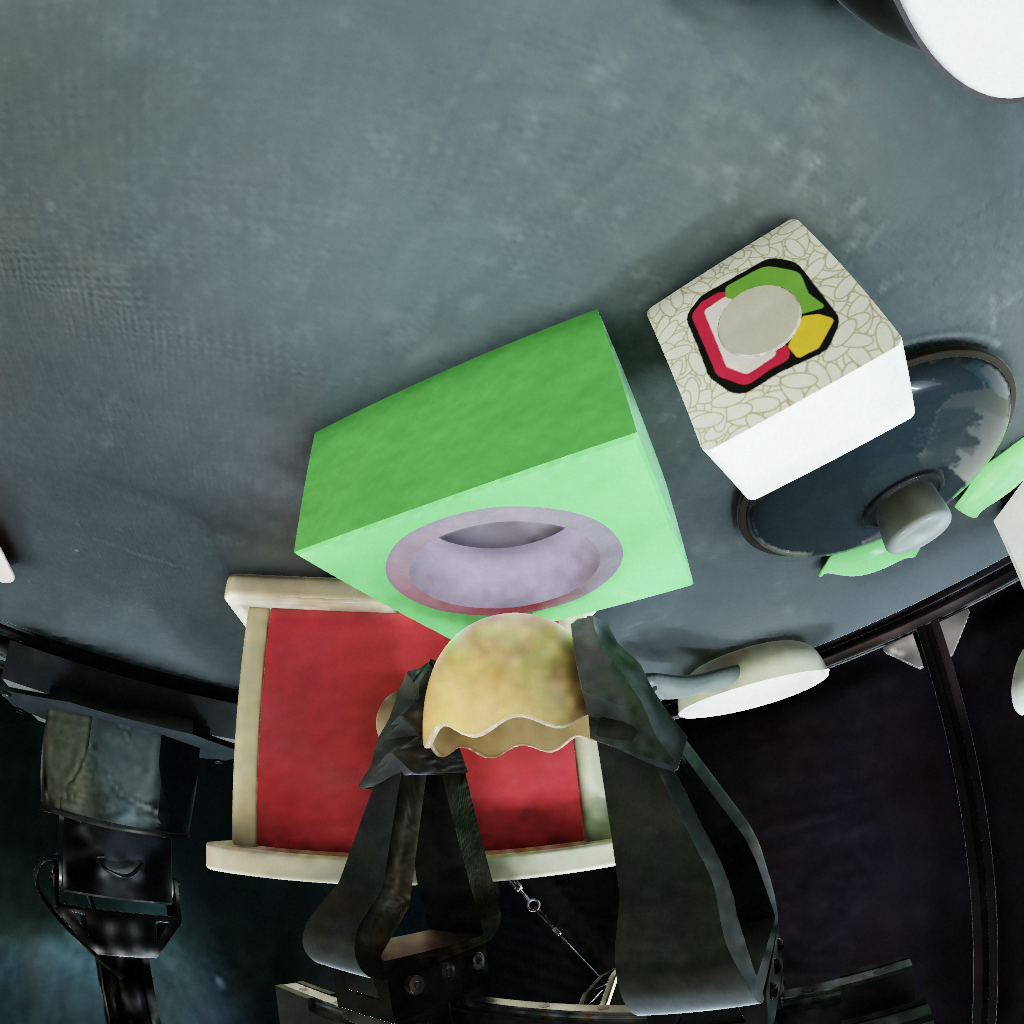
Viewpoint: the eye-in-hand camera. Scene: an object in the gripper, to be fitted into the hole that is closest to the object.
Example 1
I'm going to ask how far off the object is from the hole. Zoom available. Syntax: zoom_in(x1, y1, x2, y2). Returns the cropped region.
zoom_in(280, 430, 650, 800)
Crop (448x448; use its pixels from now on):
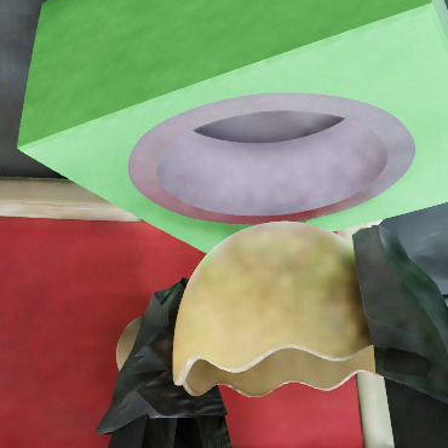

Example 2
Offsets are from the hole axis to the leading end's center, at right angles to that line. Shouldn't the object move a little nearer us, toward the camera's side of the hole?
Yes

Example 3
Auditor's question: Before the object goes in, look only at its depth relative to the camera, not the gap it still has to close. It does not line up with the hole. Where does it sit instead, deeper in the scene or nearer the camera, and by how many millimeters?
Deeper in the scene, 13.9 mm

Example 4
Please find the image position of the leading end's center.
(276, 229)

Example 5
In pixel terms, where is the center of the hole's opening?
(272, 171)

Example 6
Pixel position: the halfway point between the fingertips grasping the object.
(272, 254)

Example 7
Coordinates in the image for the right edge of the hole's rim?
(386, 161)

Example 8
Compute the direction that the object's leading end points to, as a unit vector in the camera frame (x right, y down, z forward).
[-0.08, -0.83, 0.55]

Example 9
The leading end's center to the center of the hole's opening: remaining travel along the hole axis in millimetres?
6.2 mm

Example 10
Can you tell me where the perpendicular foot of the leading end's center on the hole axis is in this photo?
(274, 202)

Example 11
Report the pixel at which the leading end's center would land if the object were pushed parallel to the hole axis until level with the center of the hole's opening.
(274, 201)
